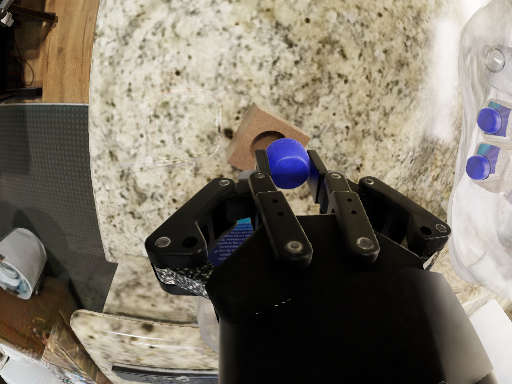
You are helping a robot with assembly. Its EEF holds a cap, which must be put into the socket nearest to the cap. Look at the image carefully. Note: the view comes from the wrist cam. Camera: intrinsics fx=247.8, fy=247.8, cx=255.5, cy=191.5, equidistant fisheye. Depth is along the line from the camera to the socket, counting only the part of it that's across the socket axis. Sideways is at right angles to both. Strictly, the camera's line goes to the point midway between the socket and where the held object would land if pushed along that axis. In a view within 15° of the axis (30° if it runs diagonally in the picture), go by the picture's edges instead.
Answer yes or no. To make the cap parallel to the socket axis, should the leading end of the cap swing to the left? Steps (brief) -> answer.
Leading end at [284, 155]
20 mm back along its center line: [288, 171]
If it were straight, that would be at [292, 167]
The difference has a component of 5.3 px to the left
At about 1.54 px/mm, that's 5.3 / 1.54 = 3.4 mm
Its rear end leans asin(3.4 / 20) = 10° that way, so its leading end points to the right
Answer: yes
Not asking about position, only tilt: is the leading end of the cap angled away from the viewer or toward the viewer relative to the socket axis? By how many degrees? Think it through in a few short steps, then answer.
Leading end at [284, 155]
20 mm back along its center line: [288, 171]
If it were straight, that would be at [292, 167]
The difference has a component of 2.1 px away from the viewer
At about 1.35 px/mm, that's 2.1 / 1.35 = 1.6 mm
Its rear end leans asin(1.6 / 20) = 5° that way, so its leading end points toward the viewer
Answer: 5° toward
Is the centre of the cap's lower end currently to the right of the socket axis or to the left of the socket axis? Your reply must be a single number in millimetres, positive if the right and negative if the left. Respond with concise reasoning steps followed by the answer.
Leading end at [284, 155], socket at [270, 150]
Gap along the axis ≈ 18.4 mm
Pushed straight in, it lands at [278, 147]
Its miss has a component of 9.3 px to the right
Scale that way ≈ 1.28 px/mm
Offset = 9.3 / 1.28 = 7.3 mm
Answer: 7.3
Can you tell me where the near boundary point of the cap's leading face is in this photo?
[274, 139]
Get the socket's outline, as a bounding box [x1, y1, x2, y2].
[249, 130, 290, 169]
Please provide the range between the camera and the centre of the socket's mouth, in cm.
19.4 cm
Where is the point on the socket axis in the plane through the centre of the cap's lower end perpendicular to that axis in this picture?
[275, 159]
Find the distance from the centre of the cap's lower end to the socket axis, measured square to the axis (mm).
7.4
